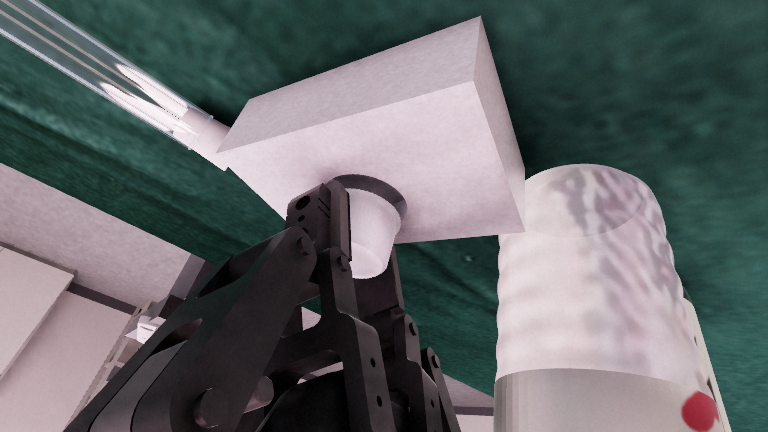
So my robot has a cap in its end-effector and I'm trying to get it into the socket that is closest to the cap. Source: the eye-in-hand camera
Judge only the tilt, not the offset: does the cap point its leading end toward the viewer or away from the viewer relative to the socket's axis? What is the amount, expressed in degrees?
1° away
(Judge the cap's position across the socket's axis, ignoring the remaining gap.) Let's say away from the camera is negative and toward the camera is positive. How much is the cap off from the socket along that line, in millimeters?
-5.7 mm
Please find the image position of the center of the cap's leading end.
x=360, y=215
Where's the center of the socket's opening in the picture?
x=364, y=203
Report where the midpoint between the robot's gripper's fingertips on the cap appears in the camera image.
x=347, y=233
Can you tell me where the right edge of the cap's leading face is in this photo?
x=399, y=227
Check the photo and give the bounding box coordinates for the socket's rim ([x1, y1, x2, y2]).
[323, 174, 407, 228]
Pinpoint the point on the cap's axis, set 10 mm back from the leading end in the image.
x=354, y=234
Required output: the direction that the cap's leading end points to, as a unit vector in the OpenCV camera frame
[0.21, -0.79, 0.58]
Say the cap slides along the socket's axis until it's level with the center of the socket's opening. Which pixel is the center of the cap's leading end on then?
x=362, y=210
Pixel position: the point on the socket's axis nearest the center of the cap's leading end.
x=363, y=208
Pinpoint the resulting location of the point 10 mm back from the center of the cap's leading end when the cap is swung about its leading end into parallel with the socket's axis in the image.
x=354, y=235
